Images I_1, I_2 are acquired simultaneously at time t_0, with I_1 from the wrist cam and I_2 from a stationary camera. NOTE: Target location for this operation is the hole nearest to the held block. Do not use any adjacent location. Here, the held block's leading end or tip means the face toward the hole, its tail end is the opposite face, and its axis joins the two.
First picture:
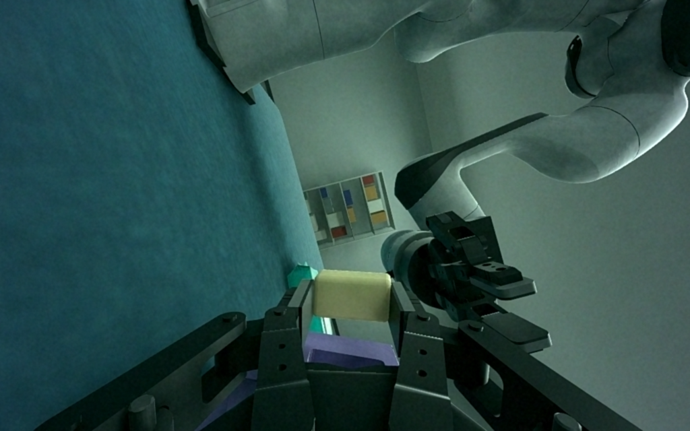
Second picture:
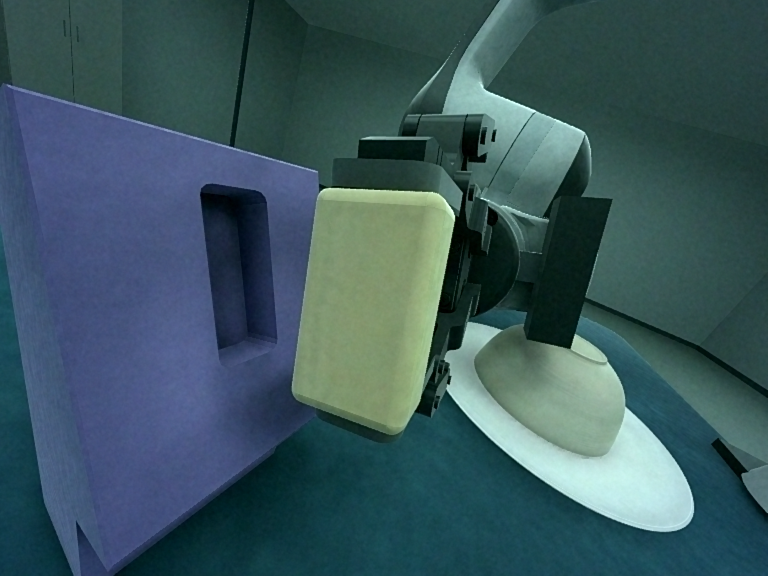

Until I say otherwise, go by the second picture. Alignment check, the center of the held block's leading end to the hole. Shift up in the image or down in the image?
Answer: Up

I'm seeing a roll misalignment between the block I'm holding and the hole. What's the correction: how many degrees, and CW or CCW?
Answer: 7° CCW

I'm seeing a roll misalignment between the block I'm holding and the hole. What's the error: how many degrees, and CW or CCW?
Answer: 7° CW

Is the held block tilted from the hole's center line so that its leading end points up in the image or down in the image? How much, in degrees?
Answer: Up, 6°

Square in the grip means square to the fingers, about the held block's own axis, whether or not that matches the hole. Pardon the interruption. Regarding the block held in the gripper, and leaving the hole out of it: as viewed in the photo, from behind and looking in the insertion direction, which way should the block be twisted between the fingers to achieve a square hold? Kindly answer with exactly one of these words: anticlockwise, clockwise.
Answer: anticlockwise

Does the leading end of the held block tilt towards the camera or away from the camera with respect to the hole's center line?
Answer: Towards

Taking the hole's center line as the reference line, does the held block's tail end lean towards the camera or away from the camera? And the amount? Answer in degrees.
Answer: Away, 10°
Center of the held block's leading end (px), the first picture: (351, 314)
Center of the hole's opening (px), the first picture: (347, 361)
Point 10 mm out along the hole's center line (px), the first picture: (350, 344)
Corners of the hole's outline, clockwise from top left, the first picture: (310, 348), (383, 360), (388, 377), (306, 363)
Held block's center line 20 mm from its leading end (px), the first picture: (351, 281)
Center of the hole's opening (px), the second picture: (244, 277)
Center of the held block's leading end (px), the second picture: (320, 294)
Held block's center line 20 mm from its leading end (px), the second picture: (408, 316)
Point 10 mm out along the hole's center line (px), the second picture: (269, 279)
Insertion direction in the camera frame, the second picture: [-0.86, -0.08, 0.51]
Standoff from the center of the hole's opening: 26.8 mm
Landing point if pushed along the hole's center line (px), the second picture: (245, 285)
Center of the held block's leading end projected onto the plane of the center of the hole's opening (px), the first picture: (343, 361)

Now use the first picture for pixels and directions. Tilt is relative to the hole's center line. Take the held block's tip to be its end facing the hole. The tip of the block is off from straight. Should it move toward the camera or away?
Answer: toward

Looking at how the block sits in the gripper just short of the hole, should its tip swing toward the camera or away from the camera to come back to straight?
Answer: Its tip should swing 9° toward the camera.
